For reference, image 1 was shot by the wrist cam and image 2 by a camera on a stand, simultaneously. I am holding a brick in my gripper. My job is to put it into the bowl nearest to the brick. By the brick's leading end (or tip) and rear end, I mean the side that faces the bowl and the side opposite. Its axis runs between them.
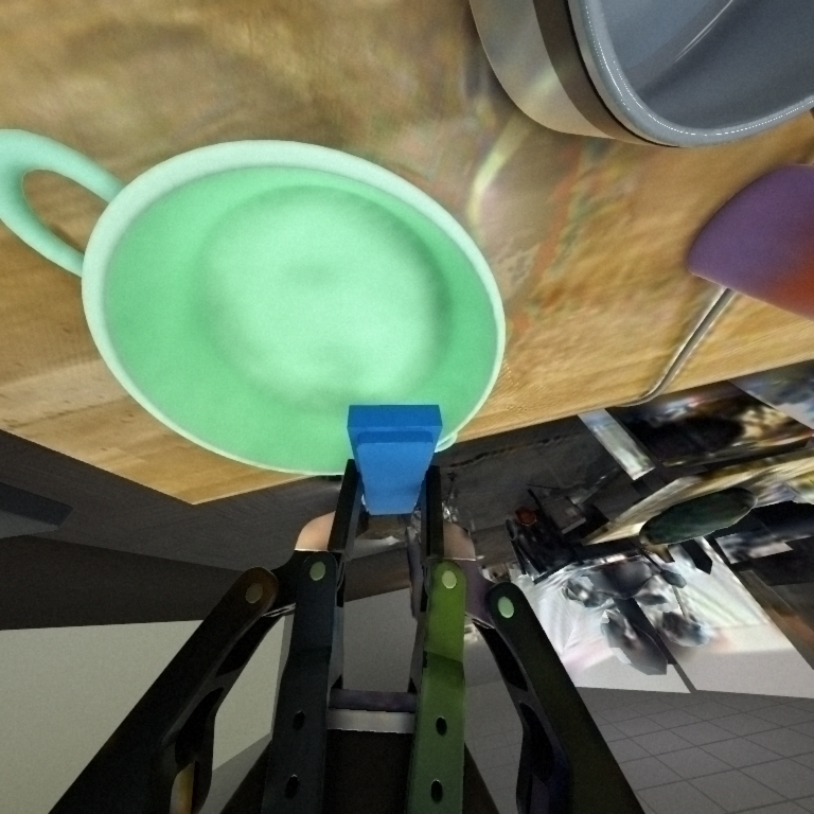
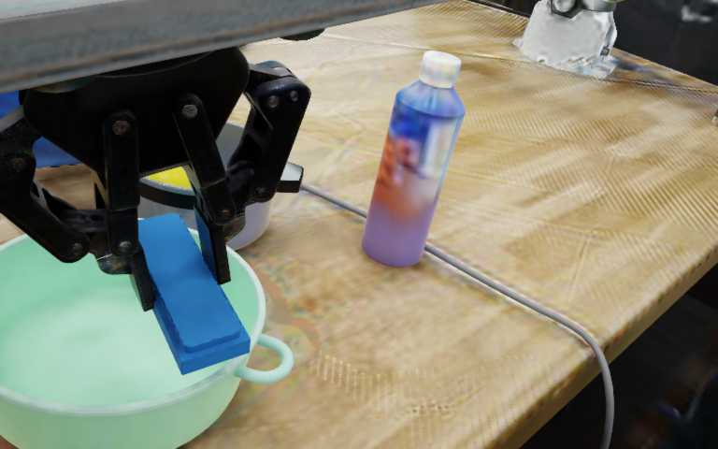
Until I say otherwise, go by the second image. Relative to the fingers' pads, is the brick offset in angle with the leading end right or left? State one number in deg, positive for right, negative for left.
-6

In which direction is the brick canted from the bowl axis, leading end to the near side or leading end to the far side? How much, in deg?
6 degrees to the far side

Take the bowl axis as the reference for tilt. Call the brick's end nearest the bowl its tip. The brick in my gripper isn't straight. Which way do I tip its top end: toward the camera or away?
Away from the camera.

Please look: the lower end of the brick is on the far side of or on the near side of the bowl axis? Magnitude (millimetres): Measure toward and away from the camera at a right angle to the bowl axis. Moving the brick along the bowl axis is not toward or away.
23 mm to the near side

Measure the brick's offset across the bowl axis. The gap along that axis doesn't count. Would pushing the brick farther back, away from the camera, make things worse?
No

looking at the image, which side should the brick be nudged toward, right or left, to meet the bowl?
left

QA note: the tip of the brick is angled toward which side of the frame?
Right
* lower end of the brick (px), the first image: (392, 462)
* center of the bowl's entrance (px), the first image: (338, 394)
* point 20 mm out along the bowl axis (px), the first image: (337, 429)
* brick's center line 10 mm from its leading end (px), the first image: (392, 481)
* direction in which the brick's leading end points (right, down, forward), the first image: [-0.06, -0.79, 0.61]
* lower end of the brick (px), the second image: (181, 293)
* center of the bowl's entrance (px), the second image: (117, 296)
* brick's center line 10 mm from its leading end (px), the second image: (180, 278)
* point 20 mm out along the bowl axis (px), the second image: (117, 265)
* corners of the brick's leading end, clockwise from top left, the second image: (121, 241), (180, 228), (250, 352), (181, 376)
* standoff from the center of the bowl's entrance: 20 mm
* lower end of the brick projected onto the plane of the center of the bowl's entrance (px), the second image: (179, 324)
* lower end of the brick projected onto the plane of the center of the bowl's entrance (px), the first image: (387, 430)

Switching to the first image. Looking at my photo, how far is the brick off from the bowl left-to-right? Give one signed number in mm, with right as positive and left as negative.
+23 mm

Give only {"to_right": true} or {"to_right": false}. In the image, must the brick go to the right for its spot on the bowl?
{"to_right": false}
